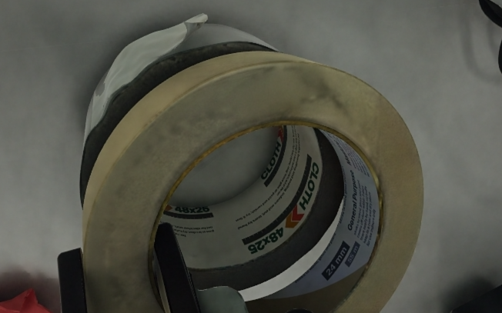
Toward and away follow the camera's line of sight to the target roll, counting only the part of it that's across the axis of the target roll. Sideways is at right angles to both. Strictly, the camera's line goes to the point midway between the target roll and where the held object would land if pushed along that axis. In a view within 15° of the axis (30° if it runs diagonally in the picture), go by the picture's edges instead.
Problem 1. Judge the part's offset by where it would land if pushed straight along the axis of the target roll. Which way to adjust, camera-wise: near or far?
Near.
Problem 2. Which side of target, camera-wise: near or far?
Far.
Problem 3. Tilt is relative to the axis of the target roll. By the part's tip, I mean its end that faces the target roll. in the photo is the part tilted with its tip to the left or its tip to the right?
left
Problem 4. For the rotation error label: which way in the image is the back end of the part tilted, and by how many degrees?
Right, 5°
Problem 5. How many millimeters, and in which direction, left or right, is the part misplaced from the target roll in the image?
2 mm, right
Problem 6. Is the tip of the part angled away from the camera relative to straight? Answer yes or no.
yes
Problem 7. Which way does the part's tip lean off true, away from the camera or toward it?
Away
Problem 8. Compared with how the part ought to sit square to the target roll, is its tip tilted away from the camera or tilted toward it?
Away from the camera
